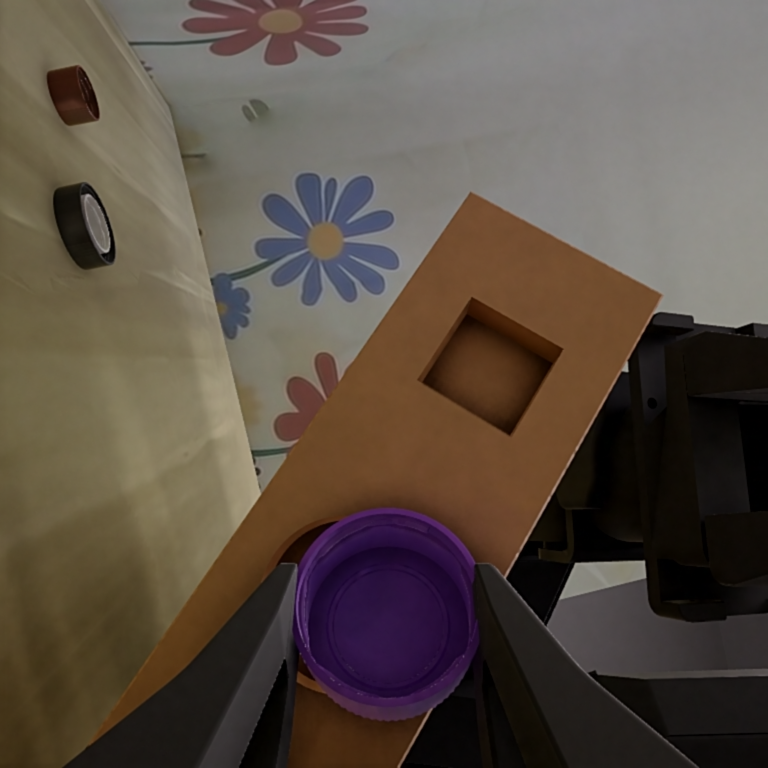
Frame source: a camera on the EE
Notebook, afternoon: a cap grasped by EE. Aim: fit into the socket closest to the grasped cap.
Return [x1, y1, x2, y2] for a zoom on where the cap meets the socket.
[190, 308, 650, 768]
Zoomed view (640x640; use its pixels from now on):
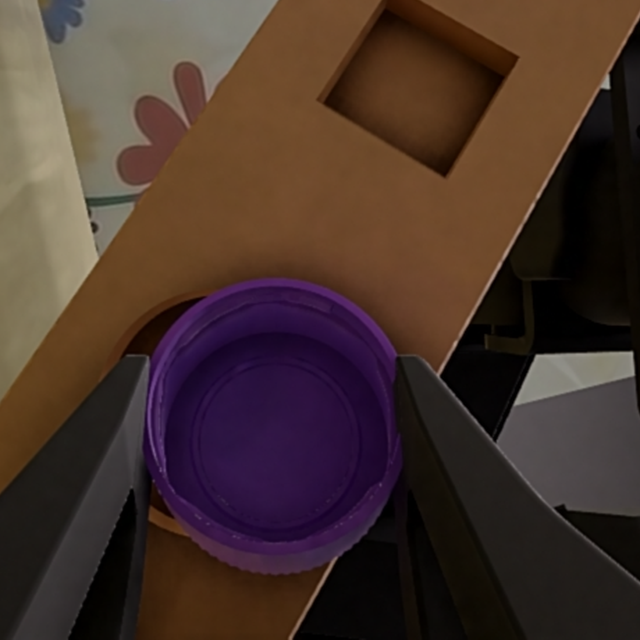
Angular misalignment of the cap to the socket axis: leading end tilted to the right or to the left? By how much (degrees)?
right, 1 degree
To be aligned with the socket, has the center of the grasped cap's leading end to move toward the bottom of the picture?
no
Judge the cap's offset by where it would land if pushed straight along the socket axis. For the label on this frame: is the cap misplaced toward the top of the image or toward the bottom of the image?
Bottom
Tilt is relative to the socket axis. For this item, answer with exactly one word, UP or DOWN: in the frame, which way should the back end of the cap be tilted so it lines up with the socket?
DOWN
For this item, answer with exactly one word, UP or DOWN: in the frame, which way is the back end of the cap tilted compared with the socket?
UP
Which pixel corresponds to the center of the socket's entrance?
(212, 408)
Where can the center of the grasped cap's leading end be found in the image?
(276, 442)
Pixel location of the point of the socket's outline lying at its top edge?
(214, 289)
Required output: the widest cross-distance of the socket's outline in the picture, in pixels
250 px
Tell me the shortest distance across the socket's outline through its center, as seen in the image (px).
235 px
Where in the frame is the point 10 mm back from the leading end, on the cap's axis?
(275, 420)
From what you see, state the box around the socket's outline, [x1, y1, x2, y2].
[94, 289, 329, 537]
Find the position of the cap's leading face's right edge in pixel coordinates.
(396, 441)
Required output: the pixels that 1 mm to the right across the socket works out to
6.9
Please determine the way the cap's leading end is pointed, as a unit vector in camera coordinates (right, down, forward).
[0.02, 0.57, 0.82]
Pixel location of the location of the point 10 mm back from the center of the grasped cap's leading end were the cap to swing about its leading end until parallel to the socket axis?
(276, 447)
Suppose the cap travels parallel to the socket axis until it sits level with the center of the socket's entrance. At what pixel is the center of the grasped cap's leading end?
(275, 437)
